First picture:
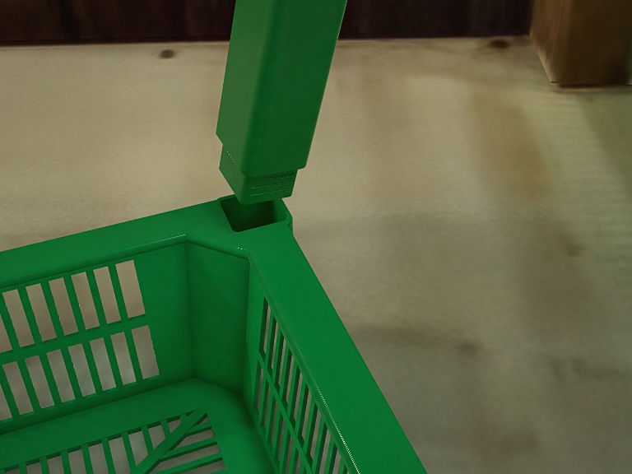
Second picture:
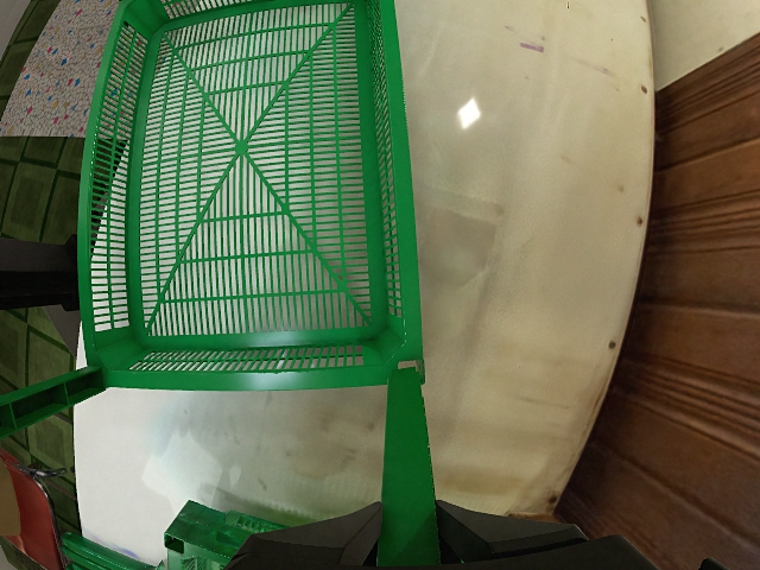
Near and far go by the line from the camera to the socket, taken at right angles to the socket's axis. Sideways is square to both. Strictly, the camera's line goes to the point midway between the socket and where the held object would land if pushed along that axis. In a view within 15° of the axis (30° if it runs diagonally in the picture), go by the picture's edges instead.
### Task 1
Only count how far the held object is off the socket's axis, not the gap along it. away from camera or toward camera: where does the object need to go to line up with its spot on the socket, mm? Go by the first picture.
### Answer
away from camera, 5.2 mm
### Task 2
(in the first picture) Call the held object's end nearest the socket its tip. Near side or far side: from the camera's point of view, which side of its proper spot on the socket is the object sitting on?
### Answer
Near side
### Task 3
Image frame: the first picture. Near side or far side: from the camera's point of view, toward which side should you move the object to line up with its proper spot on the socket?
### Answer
Far side
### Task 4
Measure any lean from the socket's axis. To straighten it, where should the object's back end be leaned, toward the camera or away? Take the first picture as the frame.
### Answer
It should be leaned away from the camera.
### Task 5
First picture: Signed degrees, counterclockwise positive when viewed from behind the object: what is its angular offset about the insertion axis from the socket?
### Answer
+7
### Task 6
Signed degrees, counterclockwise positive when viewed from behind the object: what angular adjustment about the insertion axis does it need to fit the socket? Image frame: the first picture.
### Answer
-7
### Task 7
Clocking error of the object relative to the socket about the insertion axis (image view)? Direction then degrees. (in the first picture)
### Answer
CCW 7 deg
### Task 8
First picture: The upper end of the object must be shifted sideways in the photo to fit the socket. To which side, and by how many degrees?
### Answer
Left, 13°
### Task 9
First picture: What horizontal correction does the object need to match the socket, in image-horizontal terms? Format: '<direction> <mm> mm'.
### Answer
left 1.5 mm
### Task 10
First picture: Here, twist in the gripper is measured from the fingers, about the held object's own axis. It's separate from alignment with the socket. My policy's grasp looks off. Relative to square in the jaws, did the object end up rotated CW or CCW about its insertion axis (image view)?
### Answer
CCW
